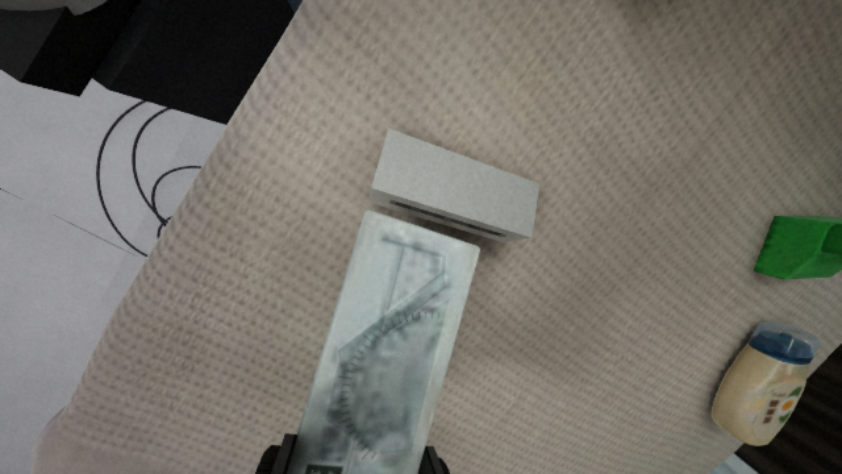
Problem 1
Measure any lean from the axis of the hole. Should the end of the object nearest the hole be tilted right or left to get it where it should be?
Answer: left

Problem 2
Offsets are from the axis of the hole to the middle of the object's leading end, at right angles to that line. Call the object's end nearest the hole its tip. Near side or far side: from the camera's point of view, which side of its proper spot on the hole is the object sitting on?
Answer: Near side

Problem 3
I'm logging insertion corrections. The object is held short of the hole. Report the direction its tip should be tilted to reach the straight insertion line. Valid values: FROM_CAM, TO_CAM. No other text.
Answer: FROM_CAM

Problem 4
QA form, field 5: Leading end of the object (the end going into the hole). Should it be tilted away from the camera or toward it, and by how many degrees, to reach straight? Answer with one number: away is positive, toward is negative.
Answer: 6.5°

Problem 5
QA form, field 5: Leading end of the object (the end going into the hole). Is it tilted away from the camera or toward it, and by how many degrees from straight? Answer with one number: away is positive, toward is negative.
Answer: -6.5°

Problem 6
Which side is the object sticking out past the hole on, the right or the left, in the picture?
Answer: left
